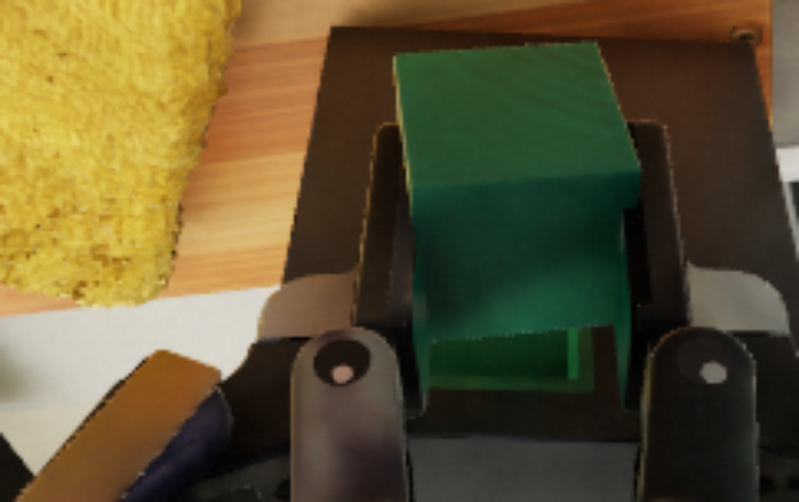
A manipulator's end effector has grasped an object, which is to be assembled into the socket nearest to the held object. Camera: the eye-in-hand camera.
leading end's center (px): (507, 263)
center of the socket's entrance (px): (482, 298)
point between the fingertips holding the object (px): (519, 174)
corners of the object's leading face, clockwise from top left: (403, 206), (583, 192), (622, 325), (420, 345)
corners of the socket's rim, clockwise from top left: (394, 225), (574, 231), (579, 379), (378, 373)
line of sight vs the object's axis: 45°
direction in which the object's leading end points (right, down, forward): [-0.04, 0.69, 0.72]
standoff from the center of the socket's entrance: 16.0 mm
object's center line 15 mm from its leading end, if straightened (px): (511, 193)

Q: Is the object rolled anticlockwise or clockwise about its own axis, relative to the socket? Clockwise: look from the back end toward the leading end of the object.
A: anticlockwise

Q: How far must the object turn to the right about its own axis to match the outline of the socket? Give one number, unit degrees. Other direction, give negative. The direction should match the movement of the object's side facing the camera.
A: -9

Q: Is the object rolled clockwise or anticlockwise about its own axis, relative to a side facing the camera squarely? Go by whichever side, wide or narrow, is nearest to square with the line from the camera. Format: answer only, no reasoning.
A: anticlockwise

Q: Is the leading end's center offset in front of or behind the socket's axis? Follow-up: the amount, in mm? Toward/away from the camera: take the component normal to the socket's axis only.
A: 5.9 mm in front

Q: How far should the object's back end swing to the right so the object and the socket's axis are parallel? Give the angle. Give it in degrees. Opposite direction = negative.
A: +1

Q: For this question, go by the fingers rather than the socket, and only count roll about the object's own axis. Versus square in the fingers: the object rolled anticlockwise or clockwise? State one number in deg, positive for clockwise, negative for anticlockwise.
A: -8

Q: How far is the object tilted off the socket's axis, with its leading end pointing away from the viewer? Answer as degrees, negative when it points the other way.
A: -4

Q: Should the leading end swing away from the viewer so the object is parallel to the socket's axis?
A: yes
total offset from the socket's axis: 7.0 mm
